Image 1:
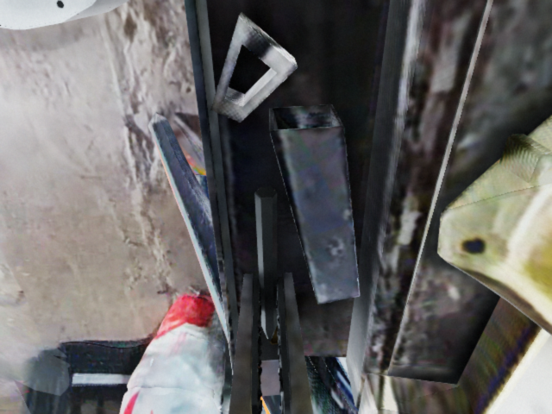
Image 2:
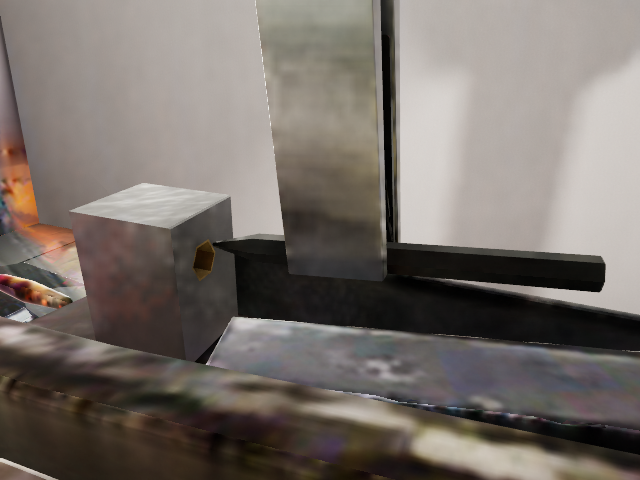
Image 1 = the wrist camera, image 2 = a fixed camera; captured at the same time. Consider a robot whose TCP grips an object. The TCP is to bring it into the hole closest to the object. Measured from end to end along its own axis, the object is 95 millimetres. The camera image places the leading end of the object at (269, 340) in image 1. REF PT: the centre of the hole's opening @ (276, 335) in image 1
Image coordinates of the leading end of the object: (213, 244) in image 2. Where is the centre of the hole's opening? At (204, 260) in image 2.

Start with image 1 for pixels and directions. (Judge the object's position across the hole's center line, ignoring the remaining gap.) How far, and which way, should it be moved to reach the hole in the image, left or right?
3.6 mm right

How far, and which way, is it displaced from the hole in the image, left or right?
3.6 mm left

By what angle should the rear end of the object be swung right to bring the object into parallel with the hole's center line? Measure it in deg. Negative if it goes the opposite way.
0

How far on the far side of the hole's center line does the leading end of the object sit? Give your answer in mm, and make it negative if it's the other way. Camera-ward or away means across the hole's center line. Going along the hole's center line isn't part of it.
-3.7

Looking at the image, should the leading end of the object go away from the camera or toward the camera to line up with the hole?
away

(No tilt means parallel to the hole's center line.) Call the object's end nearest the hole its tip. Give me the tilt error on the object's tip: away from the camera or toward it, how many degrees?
Away from the camera, 5°

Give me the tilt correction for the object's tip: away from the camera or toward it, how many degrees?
Toward the camera, 5°

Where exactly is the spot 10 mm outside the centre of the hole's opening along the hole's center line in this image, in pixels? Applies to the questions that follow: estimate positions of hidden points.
(276, 323)

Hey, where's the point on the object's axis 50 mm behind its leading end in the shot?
(268, 277)

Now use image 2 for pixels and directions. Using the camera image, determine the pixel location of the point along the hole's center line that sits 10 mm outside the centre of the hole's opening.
(235, 266)

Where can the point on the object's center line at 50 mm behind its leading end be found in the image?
(388, 257)

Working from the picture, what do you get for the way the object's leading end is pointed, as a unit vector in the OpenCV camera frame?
[-0.94, -0.06, 0.34]

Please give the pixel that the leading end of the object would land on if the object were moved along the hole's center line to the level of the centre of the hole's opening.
(210, 243)

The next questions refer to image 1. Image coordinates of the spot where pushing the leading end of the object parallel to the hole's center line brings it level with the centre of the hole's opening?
(269, 341)

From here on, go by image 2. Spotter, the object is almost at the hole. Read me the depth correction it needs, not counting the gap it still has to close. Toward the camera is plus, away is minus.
+1.7 mm

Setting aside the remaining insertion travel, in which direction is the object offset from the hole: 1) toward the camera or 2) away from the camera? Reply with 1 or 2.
2
